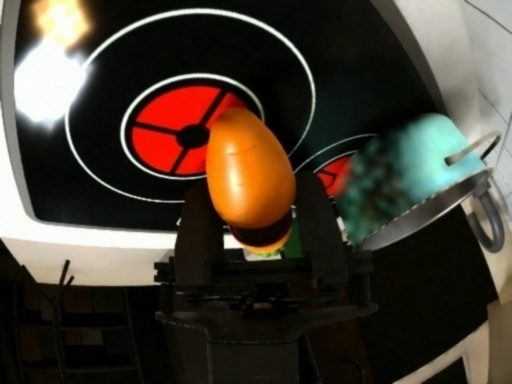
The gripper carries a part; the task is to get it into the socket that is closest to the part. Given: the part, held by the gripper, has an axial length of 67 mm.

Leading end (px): (260, 211)
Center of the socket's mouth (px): (259, 216)
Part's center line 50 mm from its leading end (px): (242, 149)
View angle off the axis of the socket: 23°
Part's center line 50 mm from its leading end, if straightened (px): (240, 155)
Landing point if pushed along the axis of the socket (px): (263, 218)
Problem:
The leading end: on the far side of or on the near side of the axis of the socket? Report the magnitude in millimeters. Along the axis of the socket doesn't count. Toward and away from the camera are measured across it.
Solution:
Near side, 2 mm
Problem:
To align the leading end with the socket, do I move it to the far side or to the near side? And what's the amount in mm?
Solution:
Far side, 2 mm
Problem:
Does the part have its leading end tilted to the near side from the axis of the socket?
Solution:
Yes
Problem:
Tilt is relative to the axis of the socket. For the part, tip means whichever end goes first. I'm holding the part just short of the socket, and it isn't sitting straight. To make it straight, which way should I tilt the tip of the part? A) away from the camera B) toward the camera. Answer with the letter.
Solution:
A
